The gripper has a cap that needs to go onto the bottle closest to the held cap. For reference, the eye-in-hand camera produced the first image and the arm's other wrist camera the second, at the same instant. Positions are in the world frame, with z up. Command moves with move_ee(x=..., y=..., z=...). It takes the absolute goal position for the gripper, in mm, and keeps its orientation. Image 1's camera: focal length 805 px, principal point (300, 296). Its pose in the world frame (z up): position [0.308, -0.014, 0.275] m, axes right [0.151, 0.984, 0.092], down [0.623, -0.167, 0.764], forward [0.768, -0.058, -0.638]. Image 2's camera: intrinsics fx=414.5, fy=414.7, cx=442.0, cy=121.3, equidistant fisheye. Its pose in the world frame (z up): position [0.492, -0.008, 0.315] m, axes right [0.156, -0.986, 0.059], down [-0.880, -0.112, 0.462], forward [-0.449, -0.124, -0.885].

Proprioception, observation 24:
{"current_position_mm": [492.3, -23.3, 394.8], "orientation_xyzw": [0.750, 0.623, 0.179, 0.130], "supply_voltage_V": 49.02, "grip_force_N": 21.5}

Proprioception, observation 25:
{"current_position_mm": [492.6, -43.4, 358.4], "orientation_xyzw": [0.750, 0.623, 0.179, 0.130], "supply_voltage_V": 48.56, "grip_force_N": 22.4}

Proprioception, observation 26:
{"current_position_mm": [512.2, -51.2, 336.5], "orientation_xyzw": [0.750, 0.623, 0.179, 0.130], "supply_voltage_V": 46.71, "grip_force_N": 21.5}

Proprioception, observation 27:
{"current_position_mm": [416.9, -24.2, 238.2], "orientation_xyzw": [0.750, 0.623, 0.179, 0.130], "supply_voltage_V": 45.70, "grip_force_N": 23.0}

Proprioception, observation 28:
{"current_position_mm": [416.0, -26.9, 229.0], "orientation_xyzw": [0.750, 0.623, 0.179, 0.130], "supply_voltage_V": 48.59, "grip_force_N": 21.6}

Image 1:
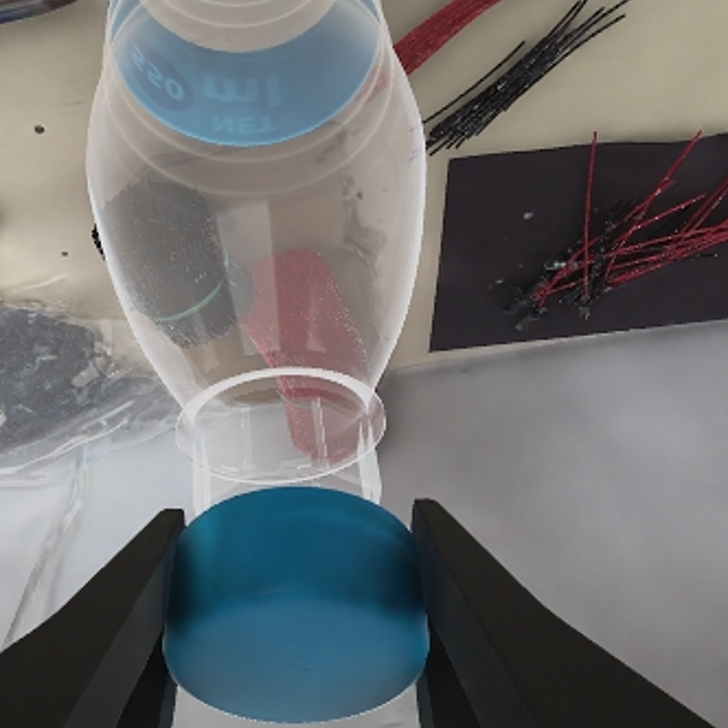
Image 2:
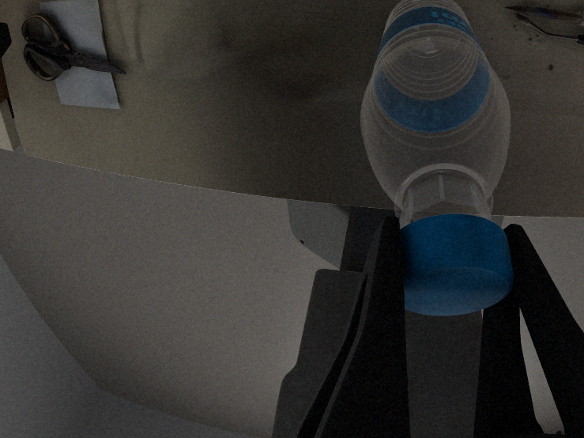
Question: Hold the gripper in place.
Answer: move_ee(x=416.0, y=-26.9, z=229.0)
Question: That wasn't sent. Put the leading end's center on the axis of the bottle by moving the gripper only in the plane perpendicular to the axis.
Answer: move_ee(x=415.3, y=-27.2, z=229.0)
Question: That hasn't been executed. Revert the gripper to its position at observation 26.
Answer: move_ee(x=512.2, y=-51.2, z=336.5)
